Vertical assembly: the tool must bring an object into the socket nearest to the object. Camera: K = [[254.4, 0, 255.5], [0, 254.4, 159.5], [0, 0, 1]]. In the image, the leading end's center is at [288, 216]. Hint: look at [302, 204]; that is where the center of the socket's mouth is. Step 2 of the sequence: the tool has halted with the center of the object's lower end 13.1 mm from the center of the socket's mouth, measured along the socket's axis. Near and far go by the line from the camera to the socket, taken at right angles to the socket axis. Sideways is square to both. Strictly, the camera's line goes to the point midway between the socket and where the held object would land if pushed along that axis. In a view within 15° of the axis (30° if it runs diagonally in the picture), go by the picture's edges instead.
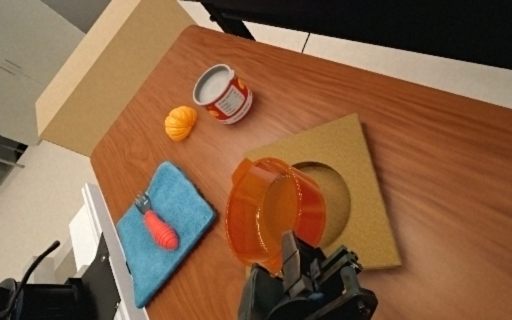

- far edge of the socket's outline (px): [269, 185]
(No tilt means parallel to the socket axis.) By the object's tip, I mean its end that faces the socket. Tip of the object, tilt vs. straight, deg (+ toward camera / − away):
11°
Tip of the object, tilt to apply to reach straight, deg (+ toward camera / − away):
-11°
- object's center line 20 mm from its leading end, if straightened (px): [277, 210]
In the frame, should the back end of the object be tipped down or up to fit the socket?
up
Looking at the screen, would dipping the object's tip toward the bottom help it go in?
Yes
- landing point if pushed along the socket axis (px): [294, 219]
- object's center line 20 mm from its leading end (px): [272, 212]
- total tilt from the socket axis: 15°
